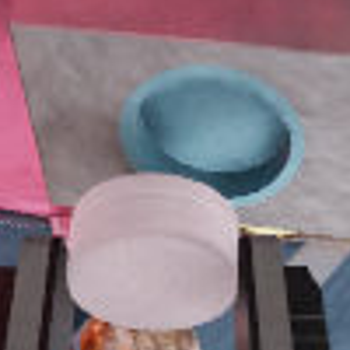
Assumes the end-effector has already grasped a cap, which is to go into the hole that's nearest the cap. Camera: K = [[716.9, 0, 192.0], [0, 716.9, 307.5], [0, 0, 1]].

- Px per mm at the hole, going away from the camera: 3.5
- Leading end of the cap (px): (155, 227)

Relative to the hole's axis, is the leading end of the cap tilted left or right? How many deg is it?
8.2° left

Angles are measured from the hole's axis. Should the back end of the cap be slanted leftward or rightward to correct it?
It should be slanted leftward.
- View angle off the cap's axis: 53.8°

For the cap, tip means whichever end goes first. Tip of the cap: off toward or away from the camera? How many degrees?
Toward, 3.2°

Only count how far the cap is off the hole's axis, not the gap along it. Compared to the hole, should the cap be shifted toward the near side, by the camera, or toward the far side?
Toward the near side, 3 mm.

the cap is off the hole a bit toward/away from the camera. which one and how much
away, 3 mm
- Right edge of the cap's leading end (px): (237, 235)
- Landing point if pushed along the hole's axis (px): (174, 145)
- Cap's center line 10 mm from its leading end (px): (153, 270)
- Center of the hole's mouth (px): (210, 143)
